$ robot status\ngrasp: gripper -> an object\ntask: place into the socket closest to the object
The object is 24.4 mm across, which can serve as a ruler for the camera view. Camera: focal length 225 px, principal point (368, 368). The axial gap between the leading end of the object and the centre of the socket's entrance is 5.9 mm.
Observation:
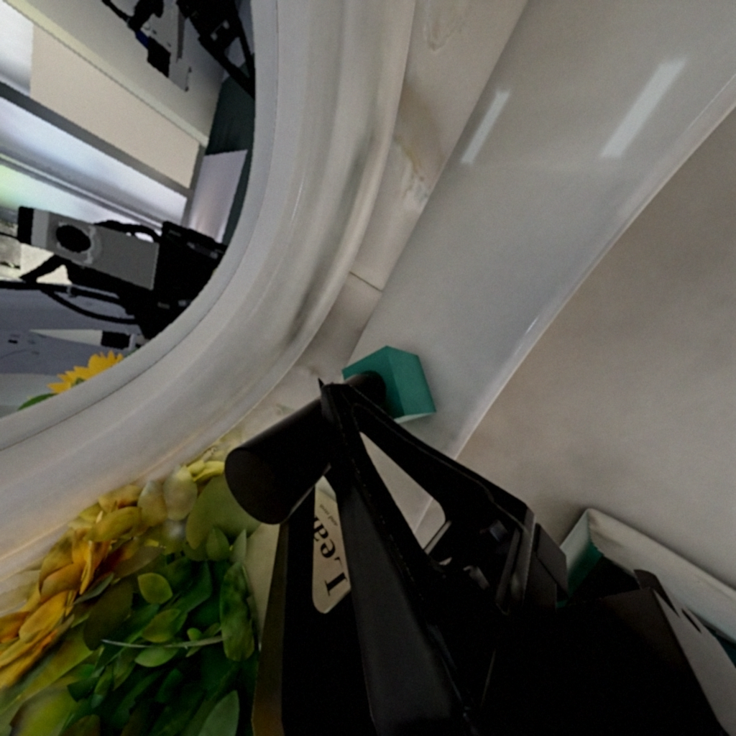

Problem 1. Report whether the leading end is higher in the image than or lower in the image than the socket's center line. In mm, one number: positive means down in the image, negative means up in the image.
2

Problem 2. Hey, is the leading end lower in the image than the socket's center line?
Yes

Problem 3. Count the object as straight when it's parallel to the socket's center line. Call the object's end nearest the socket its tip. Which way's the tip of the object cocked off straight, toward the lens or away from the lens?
Away

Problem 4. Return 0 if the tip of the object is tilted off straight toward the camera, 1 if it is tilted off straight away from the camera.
1
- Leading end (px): (363, 394)
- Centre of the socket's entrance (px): (368, 391)
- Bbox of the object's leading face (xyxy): [344, 373, 383, 414]
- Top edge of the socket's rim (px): (369, 370)
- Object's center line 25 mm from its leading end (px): (341, 413)
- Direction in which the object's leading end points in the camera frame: [0.39, -0.24, 0.89]
